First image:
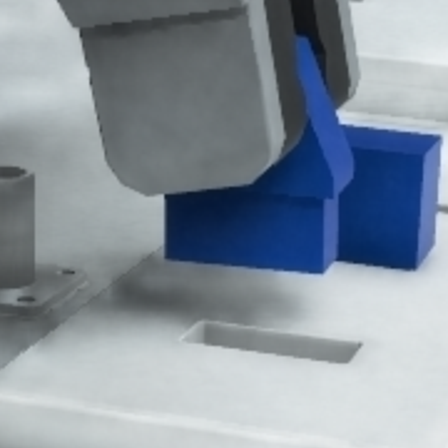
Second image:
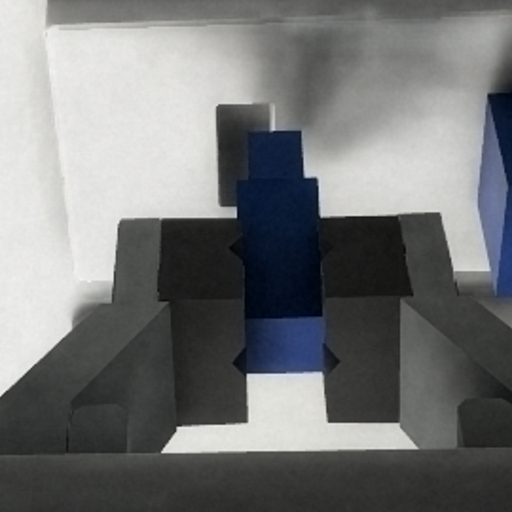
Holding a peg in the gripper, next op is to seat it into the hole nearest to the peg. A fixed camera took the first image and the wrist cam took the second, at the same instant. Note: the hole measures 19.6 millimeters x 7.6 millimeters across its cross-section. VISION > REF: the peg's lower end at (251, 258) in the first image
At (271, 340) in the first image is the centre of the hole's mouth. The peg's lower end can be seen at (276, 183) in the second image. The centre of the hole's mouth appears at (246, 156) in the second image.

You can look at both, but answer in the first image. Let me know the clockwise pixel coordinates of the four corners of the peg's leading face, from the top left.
(164, 259), (184, 242), (337, 257), (323, 274)

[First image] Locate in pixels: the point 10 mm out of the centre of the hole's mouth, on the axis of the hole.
(275, 256)

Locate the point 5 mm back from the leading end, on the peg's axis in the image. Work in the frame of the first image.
(252, 216)

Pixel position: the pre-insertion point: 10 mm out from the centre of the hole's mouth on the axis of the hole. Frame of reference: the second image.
(249, 215)

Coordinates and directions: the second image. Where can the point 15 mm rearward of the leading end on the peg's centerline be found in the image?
(280, 276)

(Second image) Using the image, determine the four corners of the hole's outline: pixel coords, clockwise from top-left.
(215, 105), (273, 103), (275, 205), (219, 207)

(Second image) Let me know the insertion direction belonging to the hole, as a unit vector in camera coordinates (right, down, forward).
[0.01, -0.59, 0.81]

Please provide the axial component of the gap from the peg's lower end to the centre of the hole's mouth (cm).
0.83

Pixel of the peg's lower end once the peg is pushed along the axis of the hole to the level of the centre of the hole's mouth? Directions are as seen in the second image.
(272, 135)

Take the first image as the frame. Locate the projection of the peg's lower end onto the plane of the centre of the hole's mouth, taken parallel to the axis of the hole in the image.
(249, 326)

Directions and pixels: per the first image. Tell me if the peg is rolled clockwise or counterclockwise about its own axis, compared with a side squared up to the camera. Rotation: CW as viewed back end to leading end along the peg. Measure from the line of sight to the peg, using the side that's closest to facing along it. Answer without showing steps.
Clockwise

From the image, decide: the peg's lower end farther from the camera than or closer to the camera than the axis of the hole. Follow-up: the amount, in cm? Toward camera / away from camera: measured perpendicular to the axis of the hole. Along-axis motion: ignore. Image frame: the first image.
0.45 cm farther

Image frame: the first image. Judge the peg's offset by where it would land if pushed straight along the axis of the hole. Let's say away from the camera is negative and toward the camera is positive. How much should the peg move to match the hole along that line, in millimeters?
+4.5 mm

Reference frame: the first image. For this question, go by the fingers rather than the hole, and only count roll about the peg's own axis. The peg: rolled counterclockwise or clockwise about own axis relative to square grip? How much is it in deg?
1° counterclockwise

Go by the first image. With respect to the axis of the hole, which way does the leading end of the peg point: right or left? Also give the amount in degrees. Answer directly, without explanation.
2° right

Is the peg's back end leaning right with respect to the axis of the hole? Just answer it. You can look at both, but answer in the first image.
No

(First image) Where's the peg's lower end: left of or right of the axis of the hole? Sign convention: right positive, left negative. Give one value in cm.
-0.27

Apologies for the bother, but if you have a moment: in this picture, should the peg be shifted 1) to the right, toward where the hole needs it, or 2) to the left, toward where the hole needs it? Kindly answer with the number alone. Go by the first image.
1

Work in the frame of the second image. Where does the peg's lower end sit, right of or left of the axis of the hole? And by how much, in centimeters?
0.37 cm right

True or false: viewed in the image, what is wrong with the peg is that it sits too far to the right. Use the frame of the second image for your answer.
True
